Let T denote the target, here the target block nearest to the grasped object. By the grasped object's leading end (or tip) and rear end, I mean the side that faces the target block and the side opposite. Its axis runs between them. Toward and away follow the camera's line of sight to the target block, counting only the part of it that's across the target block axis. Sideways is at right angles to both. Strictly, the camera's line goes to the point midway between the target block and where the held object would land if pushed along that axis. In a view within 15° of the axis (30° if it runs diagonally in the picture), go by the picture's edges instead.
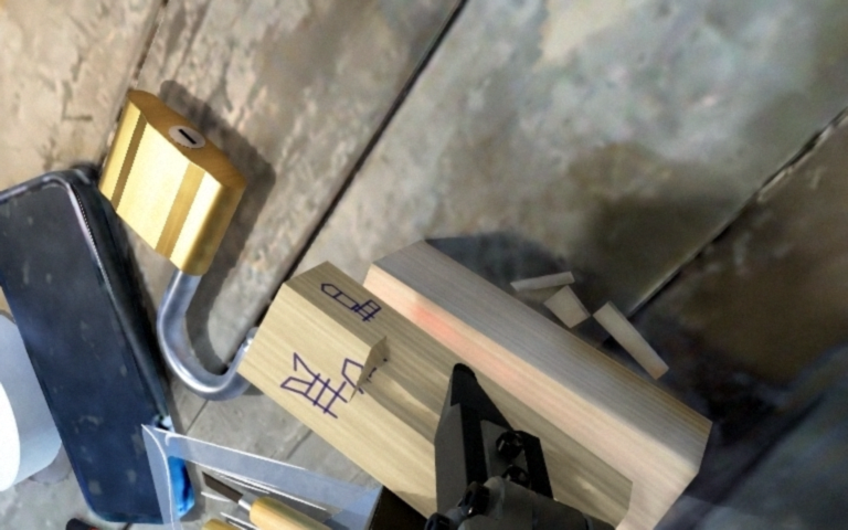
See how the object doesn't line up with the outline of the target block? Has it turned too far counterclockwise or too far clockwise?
clockwise
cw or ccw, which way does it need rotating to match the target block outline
ccw
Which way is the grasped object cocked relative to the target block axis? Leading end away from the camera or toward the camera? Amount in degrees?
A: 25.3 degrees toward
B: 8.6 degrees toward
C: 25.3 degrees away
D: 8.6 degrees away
D
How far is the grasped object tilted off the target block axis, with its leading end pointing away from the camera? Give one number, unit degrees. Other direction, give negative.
8.6
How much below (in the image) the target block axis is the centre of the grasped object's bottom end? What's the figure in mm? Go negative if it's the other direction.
-9.2
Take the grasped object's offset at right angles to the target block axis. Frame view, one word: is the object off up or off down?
up
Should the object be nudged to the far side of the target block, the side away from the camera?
No
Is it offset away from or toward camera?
Away
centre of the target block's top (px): (499, 400)
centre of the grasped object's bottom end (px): (446, 406)
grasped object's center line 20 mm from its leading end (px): (421, 439)
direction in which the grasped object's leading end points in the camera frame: [0.34, -0.23, 0.91]
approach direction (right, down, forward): [0.49, -0.27, 0.83]
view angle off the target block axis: 35.7 degrees
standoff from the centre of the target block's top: 17.8 mm
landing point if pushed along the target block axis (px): (474, 380)
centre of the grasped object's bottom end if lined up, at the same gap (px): (473, 428)
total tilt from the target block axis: 10.2 degrees
